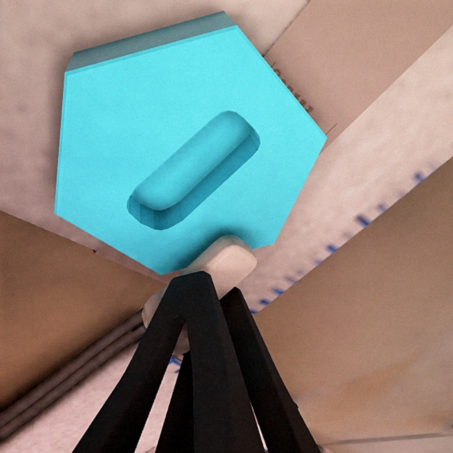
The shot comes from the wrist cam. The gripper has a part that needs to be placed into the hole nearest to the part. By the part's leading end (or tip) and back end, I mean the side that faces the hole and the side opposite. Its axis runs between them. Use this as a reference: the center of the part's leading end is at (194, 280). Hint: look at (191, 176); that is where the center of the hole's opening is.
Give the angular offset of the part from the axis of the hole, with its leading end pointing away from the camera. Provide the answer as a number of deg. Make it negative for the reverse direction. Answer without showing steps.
-1
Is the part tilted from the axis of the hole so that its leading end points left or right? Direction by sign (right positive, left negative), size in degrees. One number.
-8
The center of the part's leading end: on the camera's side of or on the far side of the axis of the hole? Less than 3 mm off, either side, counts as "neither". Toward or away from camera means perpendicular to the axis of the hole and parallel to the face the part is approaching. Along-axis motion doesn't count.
Far side
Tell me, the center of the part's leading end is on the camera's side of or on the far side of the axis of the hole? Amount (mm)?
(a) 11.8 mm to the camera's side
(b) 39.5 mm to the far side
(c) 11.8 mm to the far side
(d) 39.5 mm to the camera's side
b
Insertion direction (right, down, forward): [-0.18, -0.62, 0.77]
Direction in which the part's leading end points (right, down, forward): [-0.31, -0.60, 0.74]
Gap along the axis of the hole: 5.8 mm
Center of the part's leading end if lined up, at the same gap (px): (193, 186)
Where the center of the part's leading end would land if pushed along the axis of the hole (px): (193, 268)
